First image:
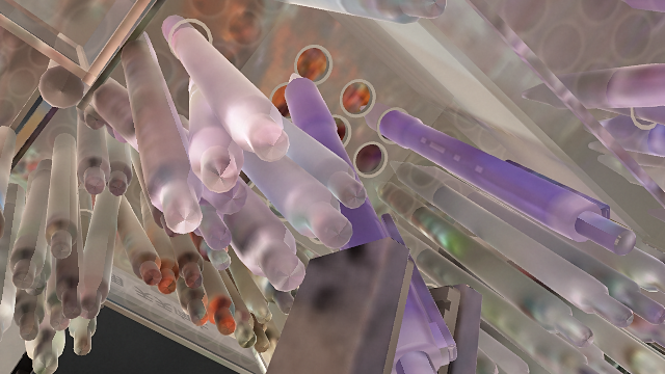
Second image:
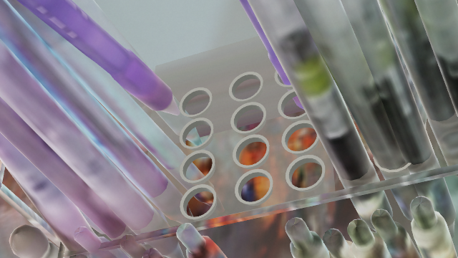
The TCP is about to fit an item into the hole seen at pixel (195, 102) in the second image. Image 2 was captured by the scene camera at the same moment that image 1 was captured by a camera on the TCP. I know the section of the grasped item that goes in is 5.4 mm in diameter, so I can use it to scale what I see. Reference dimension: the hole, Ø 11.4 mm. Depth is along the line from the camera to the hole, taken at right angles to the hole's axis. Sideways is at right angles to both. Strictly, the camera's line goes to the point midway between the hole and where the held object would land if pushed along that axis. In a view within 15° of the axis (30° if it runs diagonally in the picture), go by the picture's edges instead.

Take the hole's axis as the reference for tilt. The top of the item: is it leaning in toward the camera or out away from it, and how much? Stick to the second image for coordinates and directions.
In toward the camera, 12 degrees
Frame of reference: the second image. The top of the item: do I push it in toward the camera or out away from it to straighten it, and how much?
Out away from the camera, 12 degrees
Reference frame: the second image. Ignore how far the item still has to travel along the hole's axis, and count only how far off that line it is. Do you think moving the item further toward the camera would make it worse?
Yes
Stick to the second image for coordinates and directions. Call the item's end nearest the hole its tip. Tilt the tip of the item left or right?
Left
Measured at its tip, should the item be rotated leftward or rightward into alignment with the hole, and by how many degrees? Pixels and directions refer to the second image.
Leftward, 7°
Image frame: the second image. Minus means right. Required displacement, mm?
-7.7 mm
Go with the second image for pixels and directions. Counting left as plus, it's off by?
7.7 mm
